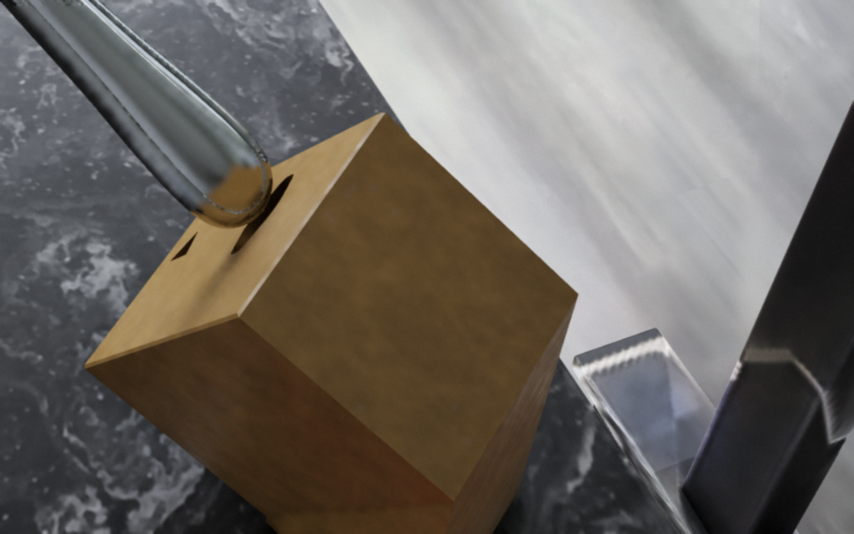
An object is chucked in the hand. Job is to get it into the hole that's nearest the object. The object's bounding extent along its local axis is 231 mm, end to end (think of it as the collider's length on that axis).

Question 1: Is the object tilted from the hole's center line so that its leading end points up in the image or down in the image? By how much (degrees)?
Down, 3.0°
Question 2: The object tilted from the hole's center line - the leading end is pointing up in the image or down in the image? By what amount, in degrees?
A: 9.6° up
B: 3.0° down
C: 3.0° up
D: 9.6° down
B
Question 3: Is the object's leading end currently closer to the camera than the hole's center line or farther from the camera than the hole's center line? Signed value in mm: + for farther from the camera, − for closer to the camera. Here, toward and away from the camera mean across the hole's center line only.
-0.2
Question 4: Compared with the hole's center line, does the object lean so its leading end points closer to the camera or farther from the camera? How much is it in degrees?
Farther, 4.1°
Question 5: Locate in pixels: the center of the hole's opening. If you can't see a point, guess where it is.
(262, 213)
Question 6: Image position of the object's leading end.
(260, 212)
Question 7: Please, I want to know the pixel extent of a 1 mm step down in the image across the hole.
4.8
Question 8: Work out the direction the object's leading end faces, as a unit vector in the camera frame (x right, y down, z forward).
[0.65, 0.67, 0.36]
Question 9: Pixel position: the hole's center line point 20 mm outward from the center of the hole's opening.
(191, 150)
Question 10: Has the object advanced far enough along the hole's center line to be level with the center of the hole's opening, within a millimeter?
Yes
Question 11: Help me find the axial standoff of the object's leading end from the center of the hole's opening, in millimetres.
0.6 mm
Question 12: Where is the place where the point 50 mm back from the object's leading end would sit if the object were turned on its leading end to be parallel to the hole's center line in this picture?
(77, 49)
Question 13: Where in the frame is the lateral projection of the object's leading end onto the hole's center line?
(260, 211)
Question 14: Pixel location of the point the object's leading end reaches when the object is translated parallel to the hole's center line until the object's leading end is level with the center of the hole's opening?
(262, 214)
